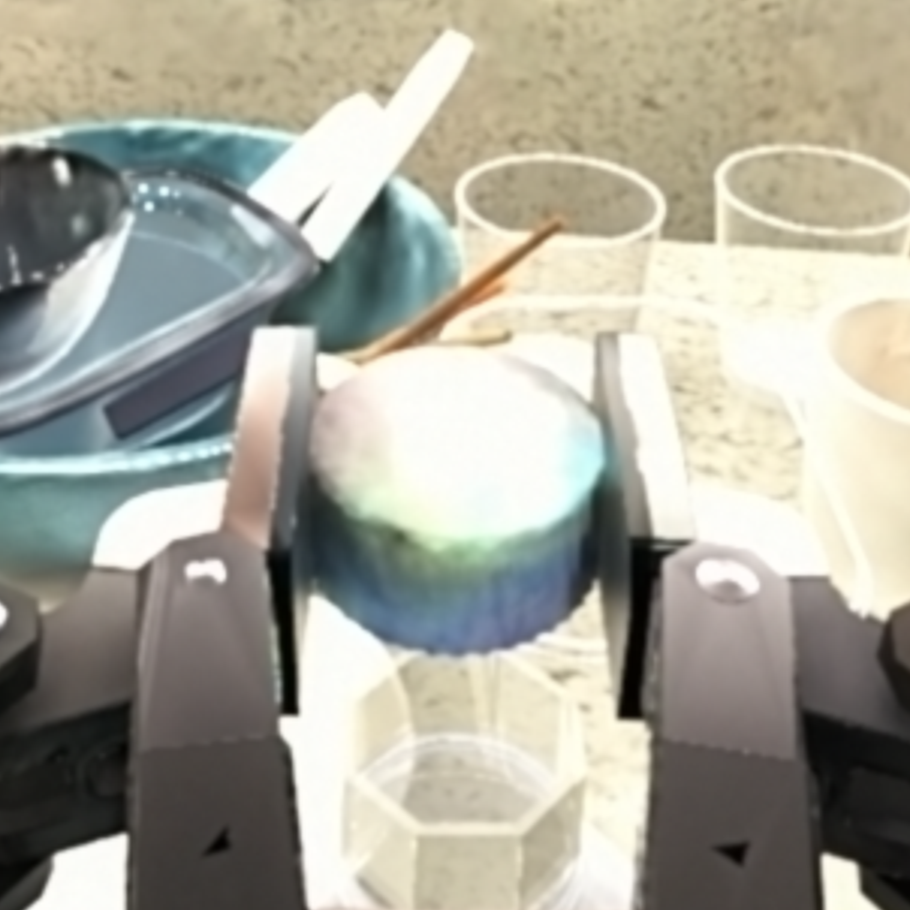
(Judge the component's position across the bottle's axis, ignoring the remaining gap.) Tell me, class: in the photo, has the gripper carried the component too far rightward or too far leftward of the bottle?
It has carried it too far leftward.
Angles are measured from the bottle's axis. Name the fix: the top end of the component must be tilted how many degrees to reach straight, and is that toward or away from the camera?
4.2 degrees away from the camera
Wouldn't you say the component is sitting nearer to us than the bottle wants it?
No
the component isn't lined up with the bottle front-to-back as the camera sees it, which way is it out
back, away from the camera
